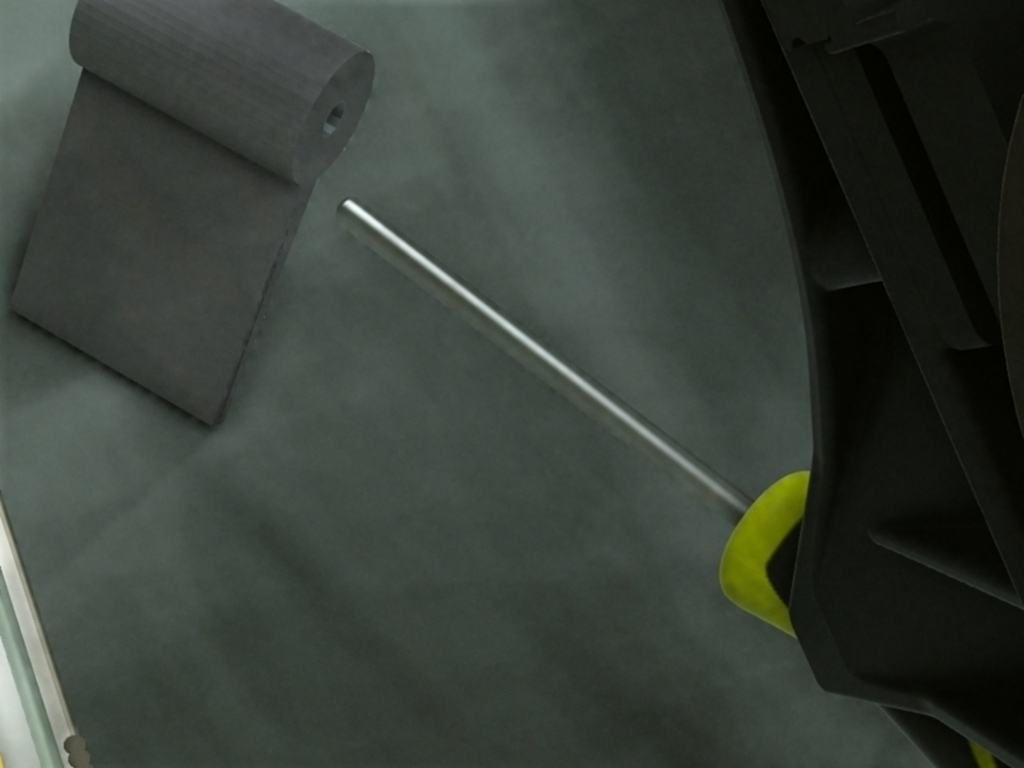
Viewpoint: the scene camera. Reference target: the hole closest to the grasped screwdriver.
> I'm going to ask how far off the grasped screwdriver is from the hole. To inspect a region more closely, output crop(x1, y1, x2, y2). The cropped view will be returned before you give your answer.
crop(160, 0, 530, 370)
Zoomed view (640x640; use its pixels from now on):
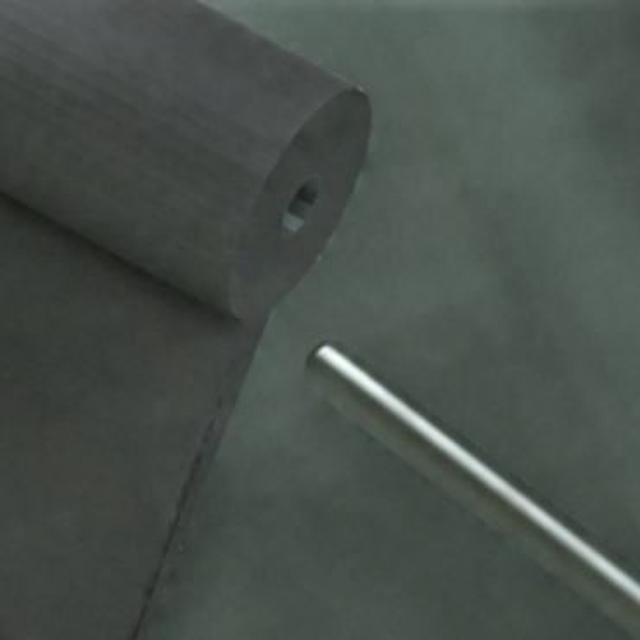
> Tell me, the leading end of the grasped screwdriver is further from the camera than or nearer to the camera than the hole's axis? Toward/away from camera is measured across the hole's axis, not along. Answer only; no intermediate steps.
further
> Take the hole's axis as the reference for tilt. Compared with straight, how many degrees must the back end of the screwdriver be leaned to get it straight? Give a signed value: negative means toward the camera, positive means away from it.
+10°
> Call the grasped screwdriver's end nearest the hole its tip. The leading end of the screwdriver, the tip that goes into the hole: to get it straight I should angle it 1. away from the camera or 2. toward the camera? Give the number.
2
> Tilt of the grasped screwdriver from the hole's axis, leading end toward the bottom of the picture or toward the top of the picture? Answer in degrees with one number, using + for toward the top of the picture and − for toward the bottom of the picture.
7
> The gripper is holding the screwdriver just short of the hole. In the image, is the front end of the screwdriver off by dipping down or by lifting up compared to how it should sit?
up
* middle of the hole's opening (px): (301, 205)
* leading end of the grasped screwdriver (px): (316, 358)
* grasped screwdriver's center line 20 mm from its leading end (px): (488, 488)
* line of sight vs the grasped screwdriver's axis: 63°
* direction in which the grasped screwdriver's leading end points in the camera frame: [-0.74, -0.56, 0.37]
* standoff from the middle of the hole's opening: 7 mm
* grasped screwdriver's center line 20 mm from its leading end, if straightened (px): (516, 469)
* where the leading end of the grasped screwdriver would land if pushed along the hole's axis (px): (246, 319)
